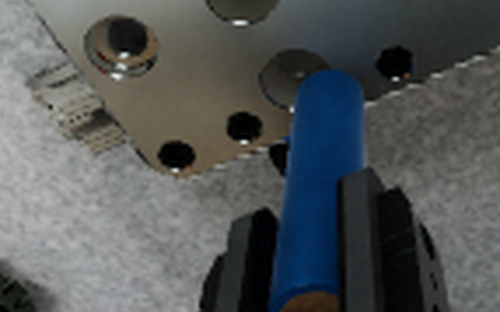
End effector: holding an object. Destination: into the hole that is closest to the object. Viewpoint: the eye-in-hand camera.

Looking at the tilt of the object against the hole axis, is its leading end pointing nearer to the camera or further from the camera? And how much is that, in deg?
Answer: 0 degrees
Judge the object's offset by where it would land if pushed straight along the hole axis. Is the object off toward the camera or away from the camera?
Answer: away from the camera
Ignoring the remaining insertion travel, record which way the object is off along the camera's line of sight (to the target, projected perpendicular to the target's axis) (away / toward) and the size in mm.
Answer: Away, 3 mm
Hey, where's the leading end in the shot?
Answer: (330, 97)
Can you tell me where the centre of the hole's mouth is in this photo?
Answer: (296, 80)
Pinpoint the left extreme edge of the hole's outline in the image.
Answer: (261, 78)
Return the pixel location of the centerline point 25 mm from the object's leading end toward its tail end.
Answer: (326, 165)
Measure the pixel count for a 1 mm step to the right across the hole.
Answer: 3.8
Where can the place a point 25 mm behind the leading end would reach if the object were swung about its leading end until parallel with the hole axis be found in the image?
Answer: (327, 165)
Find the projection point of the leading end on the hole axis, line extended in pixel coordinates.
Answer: (295, 84)
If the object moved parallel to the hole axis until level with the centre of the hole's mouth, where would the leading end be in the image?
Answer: (330, 92)
